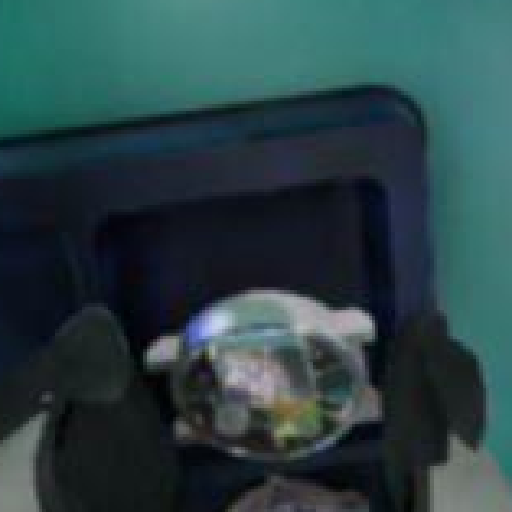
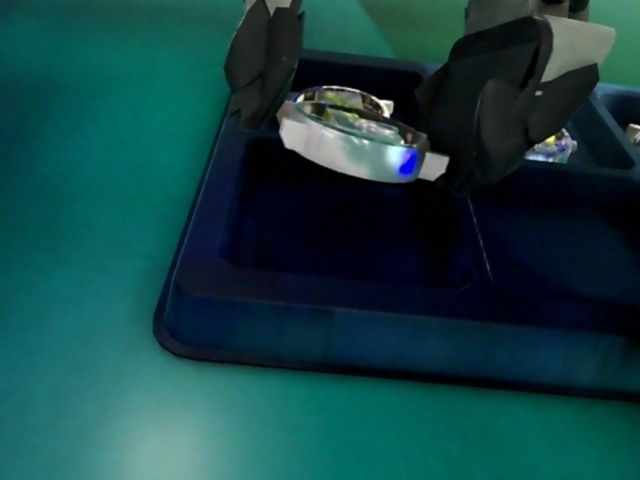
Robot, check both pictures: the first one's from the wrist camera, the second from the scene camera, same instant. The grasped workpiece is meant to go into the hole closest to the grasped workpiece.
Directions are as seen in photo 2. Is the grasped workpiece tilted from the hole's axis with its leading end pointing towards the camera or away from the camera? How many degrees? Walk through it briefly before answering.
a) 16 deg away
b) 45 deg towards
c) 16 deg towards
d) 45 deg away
If it were straight, the grasped workpiece would be seen about 60° from end-on
It's seen about 76° from end-on
Its back end leans 76 - 60 = 16° away from the camera, so its leading end points towards the camera
Answer: c

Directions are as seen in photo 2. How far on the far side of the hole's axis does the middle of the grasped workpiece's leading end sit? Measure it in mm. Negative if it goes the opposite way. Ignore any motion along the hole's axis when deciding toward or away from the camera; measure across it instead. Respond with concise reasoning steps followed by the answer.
Photo 2: leading end at (352, 158), hole at (346, 202)
Photo 1: leading end at (267, 359), hole at (255, 332)
Let g be the gap along the axis, d the offset away from photo 2's camera, and s the offset to the right in photo 2
s ≈ -0.5 mm
In photo 2 it looks 11.4 mm out along the axis: 0.83 g + 0.56 d = 11.4
In photo 1 it looks 5.5 mm out along the axis: 0.45 g + 0.87 d - 0.2 s = 5.5
Solving: g = 14.7 mm, d = -1.4 mm
Answer: -1.4

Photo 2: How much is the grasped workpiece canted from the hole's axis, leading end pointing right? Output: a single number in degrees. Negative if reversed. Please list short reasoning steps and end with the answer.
Leading end at (352, 158)
10 mm back along its center line: (362, 121)
If it were straight, that would be at (357, 124)
The difference has a component of 4.9 px right
At about 3.97 px/mm, that's 4.9 / 3.97 = 1.2 mm
Its back end leans asin(1.2 / 10) = 7° that way, so its leading end points left
Answer: -7
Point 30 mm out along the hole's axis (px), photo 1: (277, 407)
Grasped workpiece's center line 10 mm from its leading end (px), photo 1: (268, 397)
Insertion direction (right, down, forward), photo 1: [-0.07, -0.27, 0.96]
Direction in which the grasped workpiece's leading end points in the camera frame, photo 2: [-0.25, 0.89, 0.38]
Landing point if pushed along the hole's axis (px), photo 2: (344, 205)
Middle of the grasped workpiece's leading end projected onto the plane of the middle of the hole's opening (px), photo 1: (257, 327)
